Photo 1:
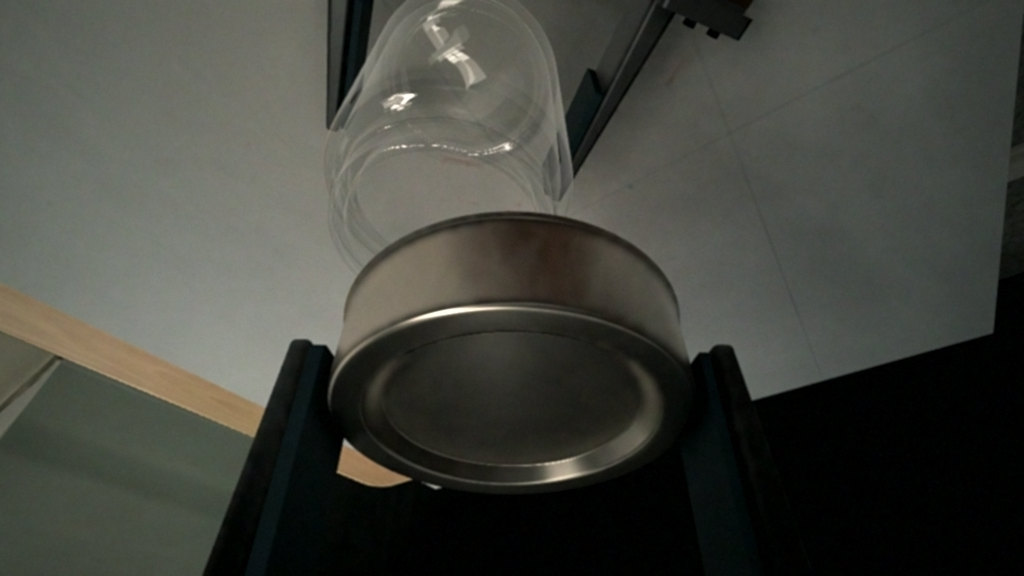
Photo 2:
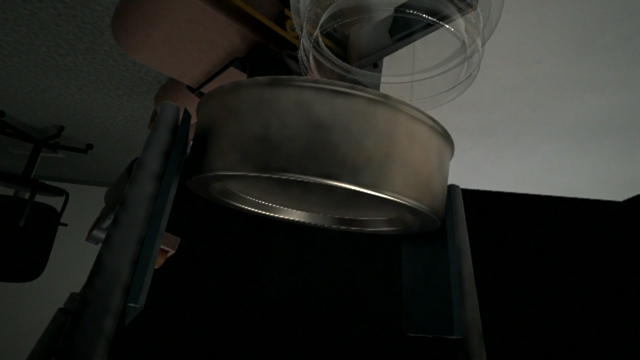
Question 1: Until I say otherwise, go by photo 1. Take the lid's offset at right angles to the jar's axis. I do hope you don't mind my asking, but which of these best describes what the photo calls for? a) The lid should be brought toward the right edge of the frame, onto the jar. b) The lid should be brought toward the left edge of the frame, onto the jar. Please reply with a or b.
b
